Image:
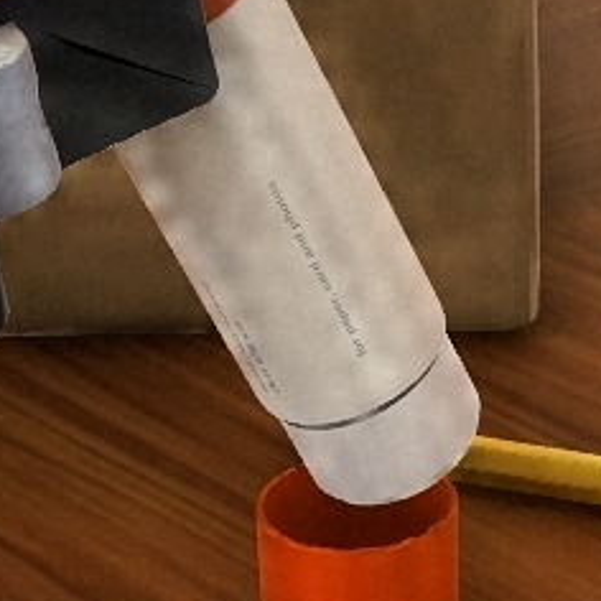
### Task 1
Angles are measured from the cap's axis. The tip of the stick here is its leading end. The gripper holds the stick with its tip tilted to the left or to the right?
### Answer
The tip is tilted to the right.

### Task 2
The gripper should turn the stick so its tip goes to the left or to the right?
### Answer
So the tip goes to the left.

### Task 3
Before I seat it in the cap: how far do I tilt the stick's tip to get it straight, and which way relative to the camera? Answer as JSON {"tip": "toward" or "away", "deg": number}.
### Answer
{"tip": "toward", "deg": 10}

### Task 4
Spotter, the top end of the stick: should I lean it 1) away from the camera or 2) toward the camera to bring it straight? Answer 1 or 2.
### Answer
1

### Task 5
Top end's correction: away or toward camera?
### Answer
away

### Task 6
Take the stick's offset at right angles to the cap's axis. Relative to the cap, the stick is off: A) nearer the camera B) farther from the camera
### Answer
A

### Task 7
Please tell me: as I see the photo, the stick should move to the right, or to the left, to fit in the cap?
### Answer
To the left

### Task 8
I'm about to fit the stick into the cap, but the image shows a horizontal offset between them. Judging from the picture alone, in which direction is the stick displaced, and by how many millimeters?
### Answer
Right, 7 mm.
